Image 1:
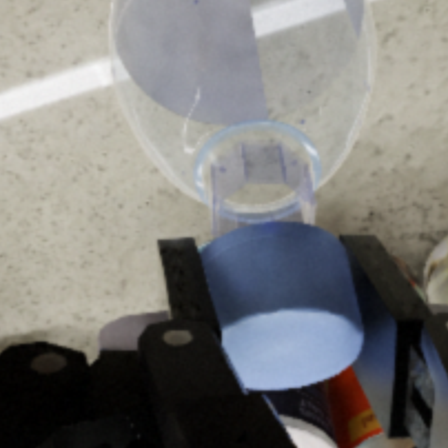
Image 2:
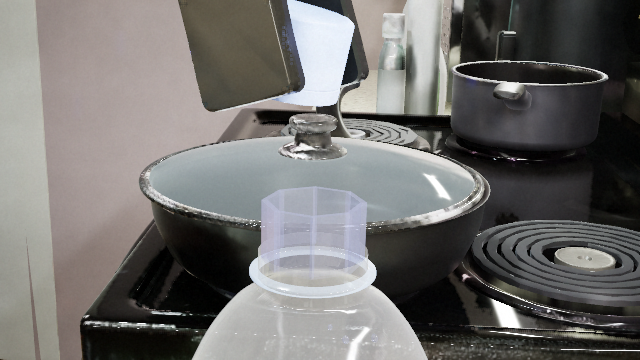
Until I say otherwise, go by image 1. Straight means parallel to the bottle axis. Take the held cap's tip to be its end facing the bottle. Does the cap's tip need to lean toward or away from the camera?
It needs to lean away from the camera.

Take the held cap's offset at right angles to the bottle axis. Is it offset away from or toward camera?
Toward
